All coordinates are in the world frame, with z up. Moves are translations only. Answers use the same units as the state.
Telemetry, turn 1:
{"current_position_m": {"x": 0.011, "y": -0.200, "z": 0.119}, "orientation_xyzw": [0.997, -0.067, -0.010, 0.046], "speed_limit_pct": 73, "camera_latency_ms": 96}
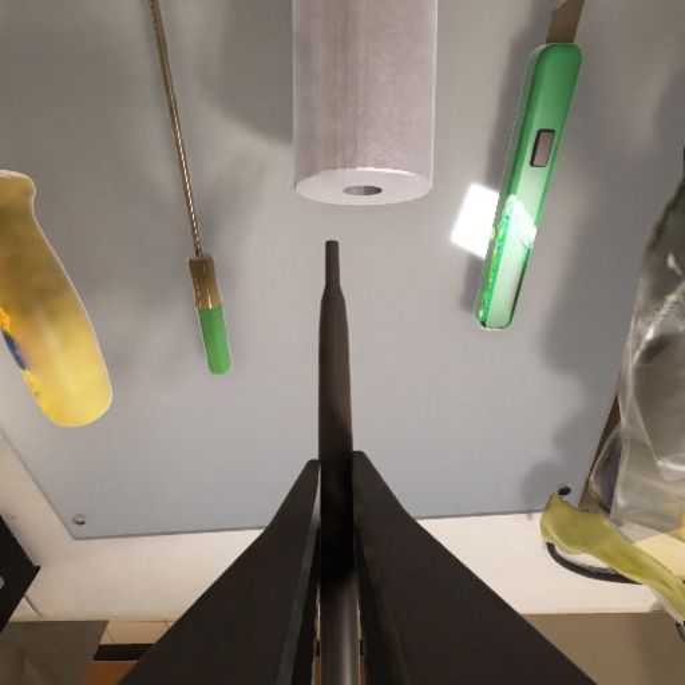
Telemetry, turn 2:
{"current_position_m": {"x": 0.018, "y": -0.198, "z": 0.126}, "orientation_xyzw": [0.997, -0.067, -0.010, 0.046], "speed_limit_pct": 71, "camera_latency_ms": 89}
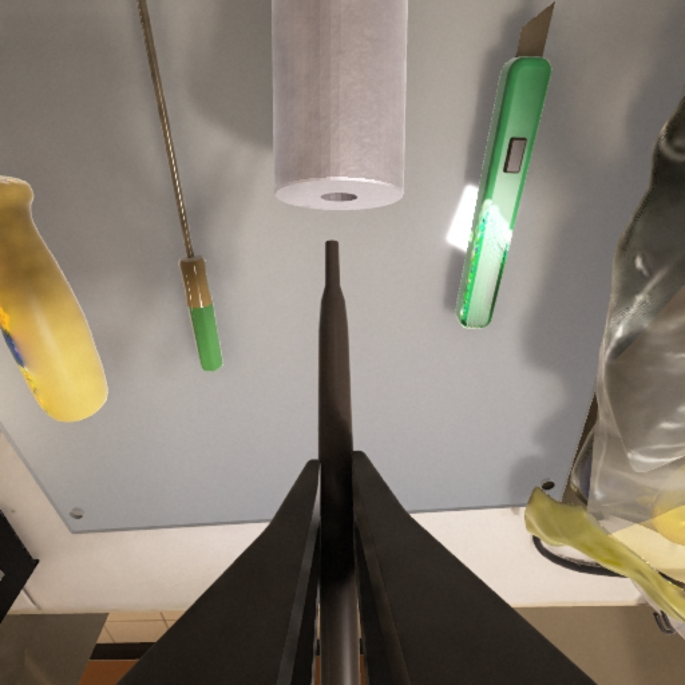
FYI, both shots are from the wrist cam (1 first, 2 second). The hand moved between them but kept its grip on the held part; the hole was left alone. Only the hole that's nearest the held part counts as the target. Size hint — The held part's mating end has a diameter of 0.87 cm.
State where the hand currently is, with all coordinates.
{"x": 0.018, "y": -0.198, "z": 0.126}

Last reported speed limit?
71%

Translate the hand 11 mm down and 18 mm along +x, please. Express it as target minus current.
{"x": 0.018, "y": 0.000, "z": -0.011}
